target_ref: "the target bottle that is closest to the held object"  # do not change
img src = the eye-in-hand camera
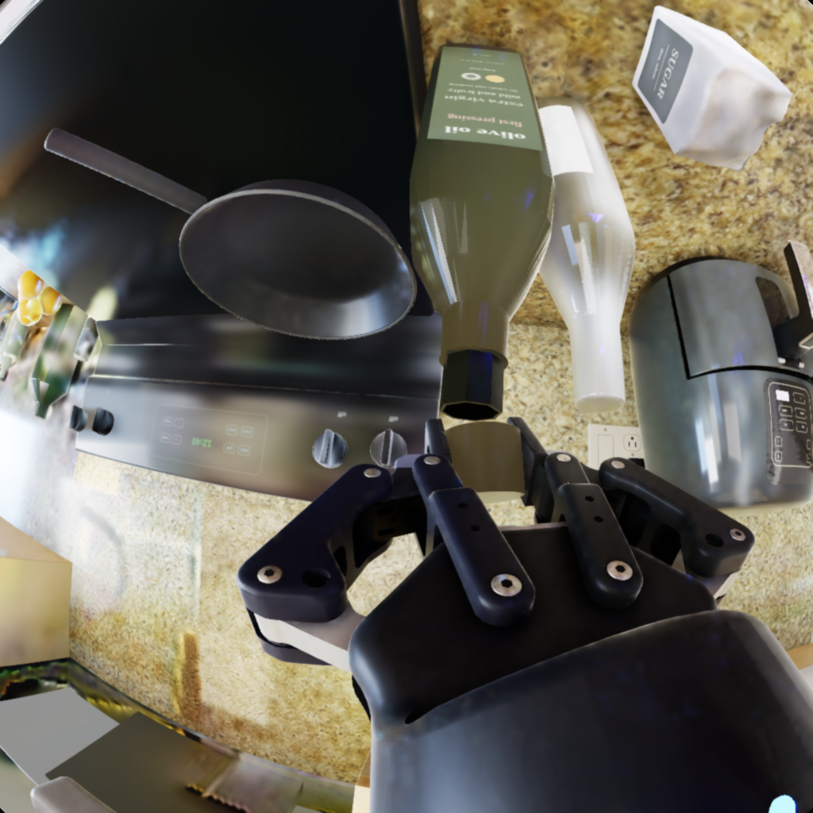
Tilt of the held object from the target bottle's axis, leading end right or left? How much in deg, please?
8° left

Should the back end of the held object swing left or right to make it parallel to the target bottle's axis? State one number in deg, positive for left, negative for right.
8

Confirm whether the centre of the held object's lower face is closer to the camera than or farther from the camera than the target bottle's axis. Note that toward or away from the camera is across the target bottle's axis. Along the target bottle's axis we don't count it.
closer

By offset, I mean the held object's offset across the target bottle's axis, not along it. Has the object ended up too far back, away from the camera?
No

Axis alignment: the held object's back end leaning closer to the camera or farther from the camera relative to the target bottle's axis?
closer

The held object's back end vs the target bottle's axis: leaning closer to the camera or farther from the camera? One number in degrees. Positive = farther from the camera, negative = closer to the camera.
-2
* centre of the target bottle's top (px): (470, 411)
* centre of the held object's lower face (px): (479, 434)
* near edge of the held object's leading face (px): (481, 420)
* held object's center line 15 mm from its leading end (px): (482, 471)
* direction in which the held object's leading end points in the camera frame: [-0.01, -0.93, 0.37]
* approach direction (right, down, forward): [0.12, -0.94, 0.31]
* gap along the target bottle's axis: 10.7 mm
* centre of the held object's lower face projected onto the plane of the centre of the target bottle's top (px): (481, 408)
